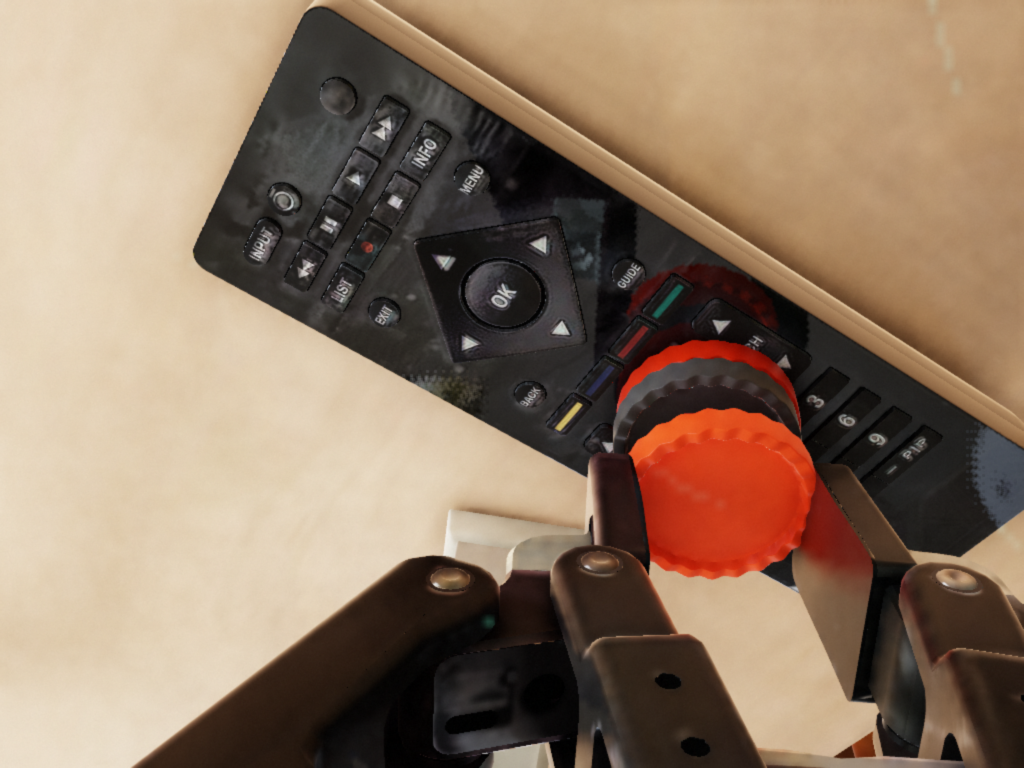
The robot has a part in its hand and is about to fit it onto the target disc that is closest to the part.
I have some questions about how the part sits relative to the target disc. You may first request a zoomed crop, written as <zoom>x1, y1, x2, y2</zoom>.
<zoom>470, 250, 870, 650</zoom>
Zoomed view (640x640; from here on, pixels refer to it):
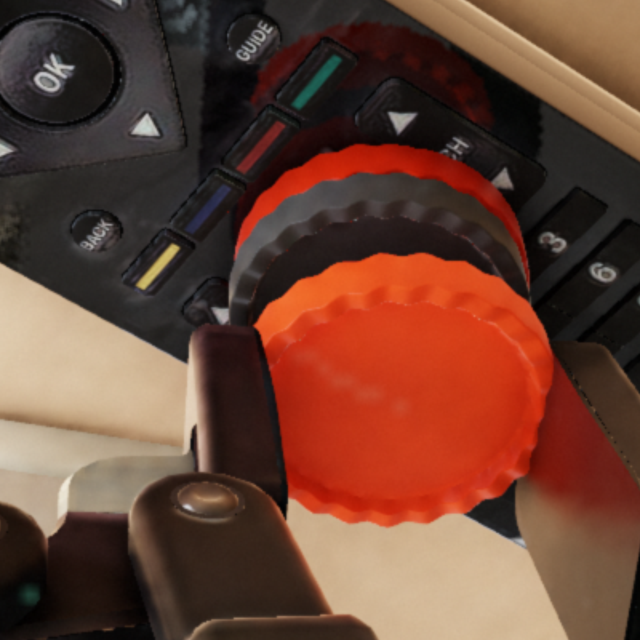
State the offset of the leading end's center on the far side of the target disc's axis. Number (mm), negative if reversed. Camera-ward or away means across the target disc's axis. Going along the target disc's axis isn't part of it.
0
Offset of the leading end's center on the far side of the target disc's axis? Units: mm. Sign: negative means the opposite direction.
0
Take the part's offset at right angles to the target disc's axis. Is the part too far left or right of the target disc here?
right
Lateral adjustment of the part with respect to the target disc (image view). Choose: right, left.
Left
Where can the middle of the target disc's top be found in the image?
x=378, y=324
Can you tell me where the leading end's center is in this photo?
x=390, y=374
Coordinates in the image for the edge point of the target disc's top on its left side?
x=228, y=338
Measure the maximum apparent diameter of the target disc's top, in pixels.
304 px
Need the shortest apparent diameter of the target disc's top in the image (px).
229 px
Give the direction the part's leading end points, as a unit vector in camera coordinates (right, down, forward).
[0.05, -0.58, 0.82]
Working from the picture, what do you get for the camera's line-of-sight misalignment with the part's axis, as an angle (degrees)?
42°
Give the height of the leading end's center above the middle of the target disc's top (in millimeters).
9 mm
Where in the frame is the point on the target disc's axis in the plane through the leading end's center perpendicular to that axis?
x=383, y=376
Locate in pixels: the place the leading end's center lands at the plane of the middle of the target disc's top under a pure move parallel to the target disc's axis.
x=384, y=323
